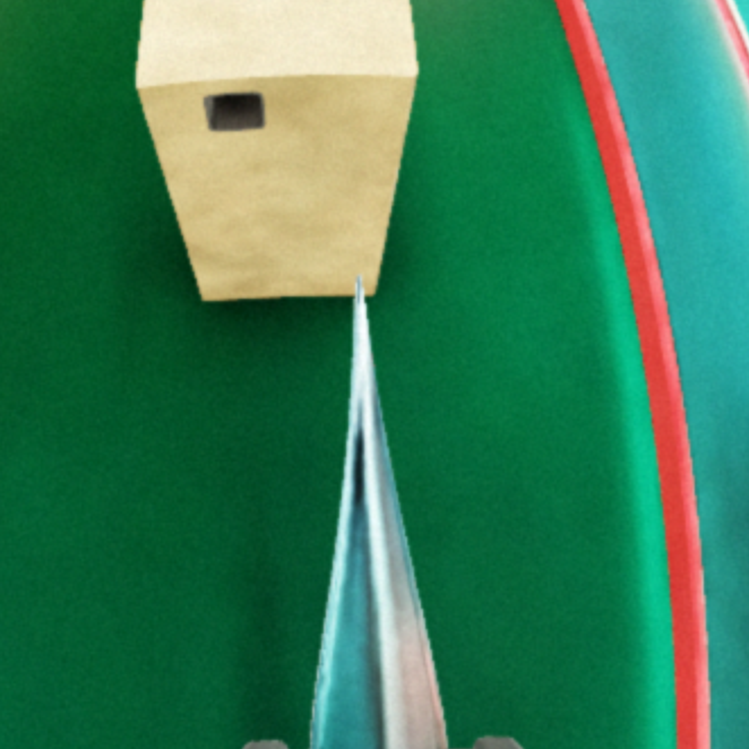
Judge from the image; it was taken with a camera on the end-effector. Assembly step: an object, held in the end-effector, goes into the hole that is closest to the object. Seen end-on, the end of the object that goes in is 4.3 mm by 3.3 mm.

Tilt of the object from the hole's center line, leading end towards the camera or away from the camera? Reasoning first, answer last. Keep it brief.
If it were straight, the object would be seen about 63° from end-on
It's seen about 65° from end-on
Its rear end leans 65 - 63 = 2° away from the camera, so its leading end points towards the camera
So: Towards
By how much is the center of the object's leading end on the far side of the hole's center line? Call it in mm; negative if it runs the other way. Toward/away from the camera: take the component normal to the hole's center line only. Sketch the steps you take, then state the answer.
Leading end at [358, 281], hole at [235, 112]
Gap along the axis ≈ 27.1 mm
Pushed straight in, it lands at [348, 89]
Its miss has a component of 19.5 px towards the camera
Scale that way ≈ 5.06 px/mm
Offset = 19.5 / 5.06 = 3.9 mm
So: -3.9
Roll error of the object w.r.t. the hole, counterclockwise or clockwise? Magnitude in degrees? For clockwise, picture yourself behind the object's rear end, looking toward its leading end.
Clockwise, 1°
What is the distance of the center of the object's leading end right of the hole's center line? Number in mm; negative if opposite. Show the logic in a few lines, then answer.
Leading end at [358, 281], hole at [235, 112]
Gap along the axis ≈ 27.1 mm
Pushed straight in, it lands at [348, 89]
Its miss has a component of 113.5 px right
Scale that way ≈ 8.92 px/mm
Offset = 113.5 / 8.92 = 12.7 mm
So: 12.7
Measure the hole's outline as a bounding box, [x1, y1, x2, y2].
[205, 92, 263, 131]
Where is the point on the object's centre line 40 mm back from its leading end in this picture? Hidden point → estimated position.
[375, 668]
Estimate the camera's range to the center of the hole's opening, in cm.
10.3 cm
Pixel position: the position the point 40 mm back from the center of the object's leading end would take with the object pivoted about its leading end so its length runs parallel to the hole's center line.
[372, 669]
